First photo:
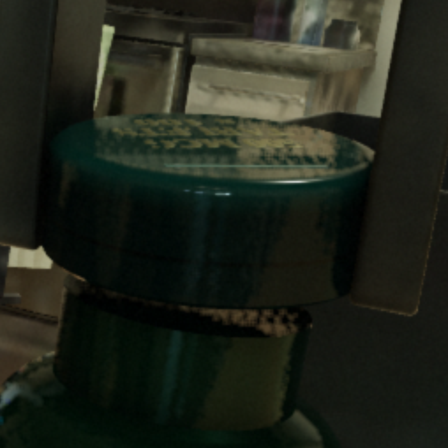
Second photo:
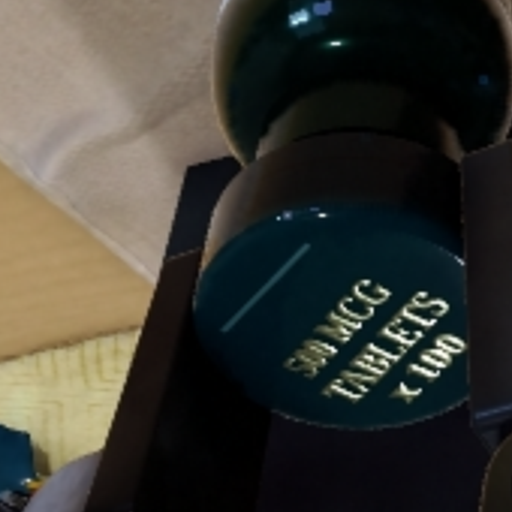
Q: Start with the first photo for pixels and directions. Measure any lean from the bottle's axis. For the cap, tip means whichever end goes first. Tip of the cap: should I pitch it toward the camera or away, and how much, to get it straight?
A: Toward, 5.3°
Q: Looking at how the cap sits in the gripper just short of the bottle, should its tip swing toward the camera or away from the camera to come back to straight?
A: Its tip should swing 5.3° toward the camera.
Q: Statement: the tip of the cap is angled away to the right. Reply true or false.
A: true
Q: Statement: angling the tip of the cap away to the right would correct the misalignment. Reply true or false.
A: false
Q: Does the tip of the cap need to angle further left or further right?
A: Further left
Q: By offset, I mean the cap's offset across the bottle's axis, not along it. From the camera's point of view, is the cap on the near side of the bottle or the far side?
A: The far side.
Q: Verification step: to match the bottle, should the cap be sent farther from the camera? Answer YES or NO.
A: NO
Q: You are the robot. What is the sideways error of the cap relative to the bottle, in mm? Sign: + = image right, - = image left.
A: +1 mm
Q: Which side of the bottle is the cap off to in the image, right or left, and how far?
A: Right, 1 mm
